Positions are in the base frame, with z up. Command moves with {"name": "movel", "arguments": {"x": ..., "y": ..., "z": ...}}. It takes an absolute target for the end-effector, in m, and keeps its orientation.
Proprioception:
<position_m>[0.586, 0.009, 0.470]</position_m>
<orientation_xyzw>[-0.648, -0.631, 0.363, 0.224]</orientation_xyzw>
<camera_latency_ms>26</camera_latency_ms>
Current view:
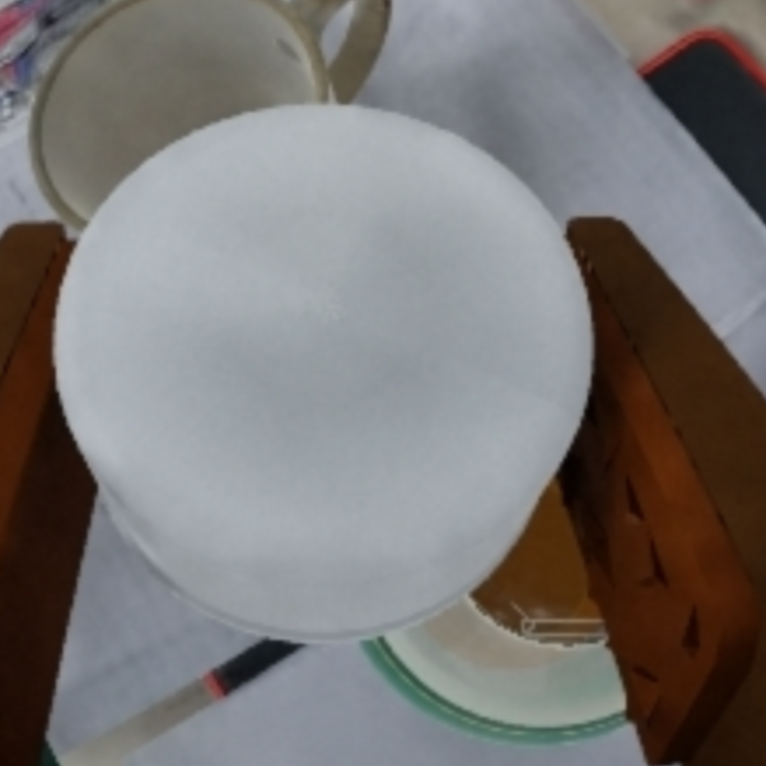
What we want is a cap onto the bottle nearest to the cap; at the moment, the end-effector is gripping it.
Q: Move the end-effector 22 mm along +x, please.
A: {"name": "movel", "arguments": {"x": 0.608, "y": 0.009, "z": 0.470}}
